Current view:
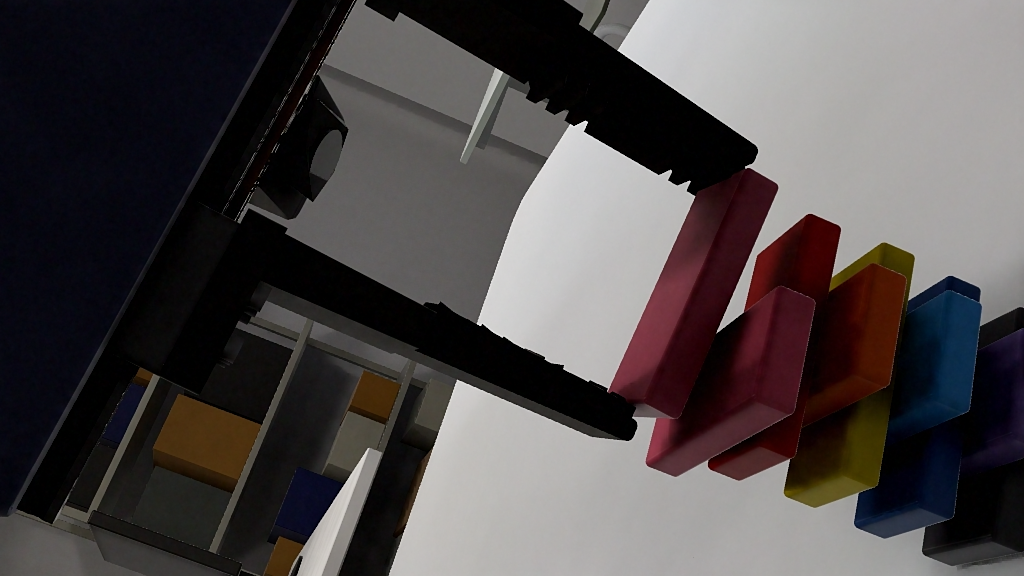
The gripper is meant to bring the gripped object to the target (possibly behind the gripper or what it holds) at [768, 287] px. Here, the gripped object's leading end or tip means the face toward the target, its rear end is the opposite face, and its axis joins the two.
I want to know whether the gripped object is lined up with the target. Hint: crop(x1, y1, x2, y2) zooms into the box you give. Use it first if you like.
crop(560, 80, 990, 510)
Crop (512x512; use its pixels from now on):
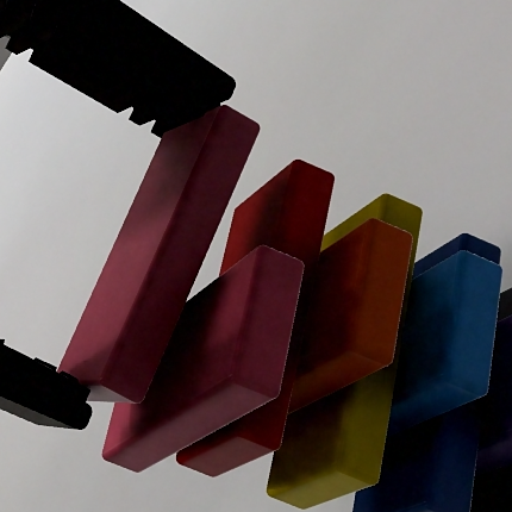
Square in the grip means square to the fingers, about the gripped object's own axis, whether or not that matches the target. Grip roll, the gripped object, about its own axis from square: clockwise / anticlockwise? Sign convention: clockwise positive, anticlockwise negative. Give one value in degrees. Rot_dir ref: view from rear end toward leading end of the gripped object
0.1
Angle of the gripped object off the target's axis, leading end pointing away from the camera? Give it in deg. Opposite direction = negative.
3.6
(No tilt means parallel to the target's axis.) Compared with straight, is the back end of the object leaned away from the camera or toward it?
Toward the camera
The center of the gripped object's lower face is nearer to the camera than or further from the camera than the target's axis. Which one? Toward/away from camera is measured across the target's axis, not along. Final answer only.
Nearer
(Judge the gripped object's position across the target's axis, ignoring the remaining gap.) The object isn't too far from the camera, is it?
No, it isn't.
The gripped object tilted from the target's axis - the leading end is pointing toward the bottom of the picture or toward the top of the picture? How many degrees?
5.9° down
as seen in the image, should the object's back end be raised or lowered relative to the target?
it should be lowered.
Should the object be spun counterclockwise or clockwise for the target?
Counterclockwise
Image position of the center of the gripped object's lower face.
(174, 267)
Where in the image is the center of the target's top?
(248, 247)
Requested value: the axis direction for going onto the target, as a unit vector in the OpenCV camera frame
[0.92, 0.37, 0.12]
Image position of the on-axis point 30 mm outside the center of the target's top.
(60, 168)
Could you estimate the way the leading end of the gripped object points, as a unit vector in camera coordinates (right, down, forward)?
[0.87, 0.46, 0.19]
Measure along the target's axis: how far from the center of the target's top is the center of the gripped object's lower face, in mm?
9.7 mm
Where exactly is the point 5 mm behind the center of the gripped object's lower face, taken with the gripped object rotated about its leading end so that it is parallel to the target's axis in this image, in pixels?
(143, 254)
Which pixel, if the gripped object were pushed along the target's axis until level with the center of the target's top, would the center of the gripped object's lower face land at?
(235, 292)
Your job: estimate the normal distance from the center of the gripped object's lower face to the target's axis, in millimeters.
7.3
